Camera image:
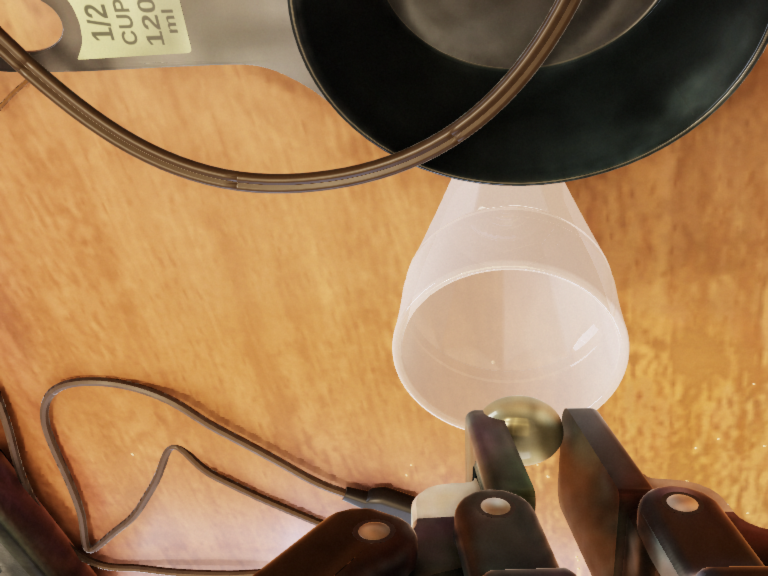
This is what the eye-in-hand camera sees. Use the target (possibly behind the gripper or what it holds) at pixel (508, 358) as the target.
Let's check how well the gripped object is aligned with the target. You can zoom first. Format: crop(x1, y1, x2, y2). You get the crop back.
crop(290, 146, 720, 576)
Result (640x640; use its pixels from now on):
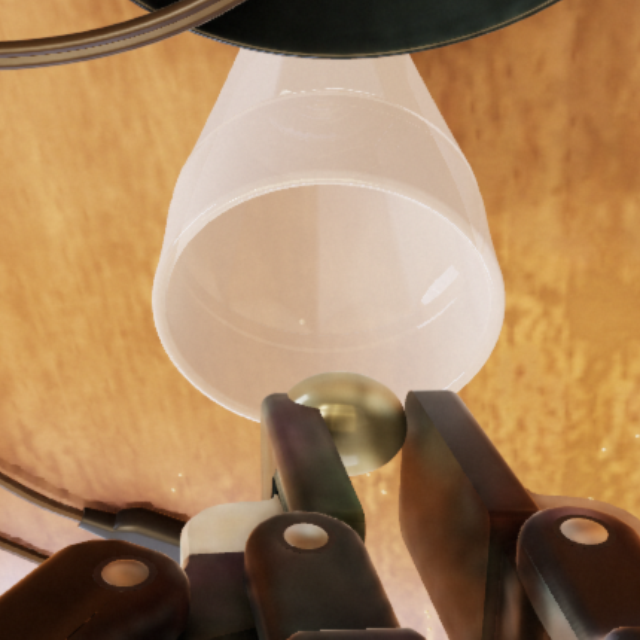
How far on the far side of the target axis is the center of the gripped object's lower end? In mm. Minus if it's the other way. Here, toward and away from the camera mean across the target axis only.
+0.6
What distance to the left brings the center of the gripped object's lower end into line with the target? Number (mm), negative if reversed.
+1.9
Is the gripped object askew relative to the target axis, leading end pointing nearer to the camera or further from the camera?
nearer
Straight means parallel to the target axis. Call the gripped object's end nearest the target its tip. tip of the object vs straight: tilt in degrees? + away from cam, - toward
-4°
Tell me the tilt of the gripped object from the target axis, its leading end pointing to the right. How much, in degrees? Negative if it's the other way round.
+2
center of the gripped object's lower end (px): [341, 404]
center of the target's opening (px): [325, 316]
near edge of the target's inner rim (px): [322, 186]
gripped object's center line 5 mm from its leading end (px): [341, 433]
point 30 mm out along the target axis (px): [327, 476]
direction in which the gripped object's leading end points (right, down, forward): [0.13, -0.66, 0.74]
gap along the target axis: 17.0 mm
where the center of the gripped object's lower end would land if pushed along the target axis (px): [339, 318]
